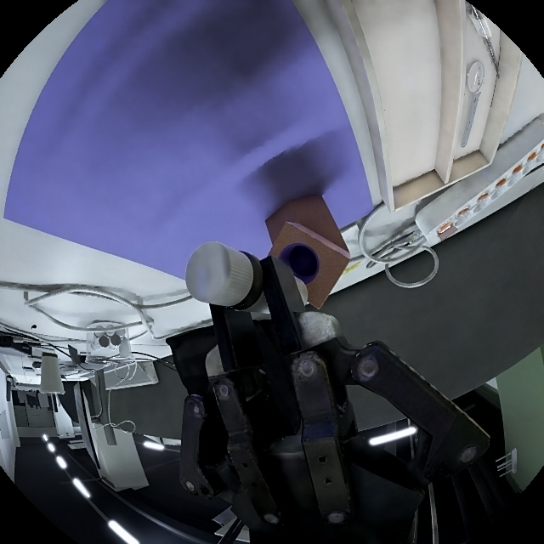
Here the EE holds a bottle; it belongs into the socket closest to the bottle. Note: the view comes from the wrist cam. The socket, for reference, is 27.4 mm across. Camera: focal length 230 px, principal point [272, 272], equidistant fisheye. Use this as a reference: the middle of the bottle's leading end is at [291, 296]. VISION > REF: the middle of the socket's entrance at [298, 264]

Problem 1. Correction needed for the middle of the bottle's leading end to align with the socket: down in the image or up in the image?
up

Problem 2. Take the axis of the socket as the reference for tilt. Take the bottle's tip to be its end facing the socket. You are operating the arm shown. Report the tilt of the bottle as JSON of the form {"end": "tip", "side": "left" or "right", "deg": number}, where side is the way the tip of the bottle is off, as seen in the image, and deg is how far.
{"end": "tip", "side": "right", "deg": 8}

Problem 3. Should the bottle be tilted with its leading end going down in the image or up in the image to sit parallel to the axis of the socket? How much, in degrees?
21° up

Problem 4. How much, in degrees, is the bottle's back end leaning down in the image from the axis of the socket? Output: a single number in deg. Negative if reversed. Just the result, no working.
-21

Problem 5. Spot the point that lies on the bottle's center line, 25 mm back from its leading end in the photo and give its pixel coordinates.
[273, 291]

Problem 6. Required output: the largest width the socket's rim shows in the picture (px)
39

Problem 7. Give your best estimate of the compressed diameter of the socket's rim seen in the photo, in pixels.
37

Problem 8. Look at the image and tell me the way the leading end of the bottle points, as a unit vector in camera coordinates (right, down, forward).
[0.44, 0.20, 0.88]

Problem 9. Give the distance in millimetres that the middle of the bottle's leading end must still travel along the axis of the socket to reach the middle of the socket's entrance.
Hard to tell when looking along the axis: about 16 to 34 mm. A look from the side would help.

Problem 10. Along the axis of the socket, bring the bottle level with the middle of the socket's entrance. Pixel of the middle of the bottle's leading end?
[299, 287]

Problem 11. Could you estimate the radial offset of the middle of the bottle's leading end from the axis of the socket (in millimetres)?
16.4
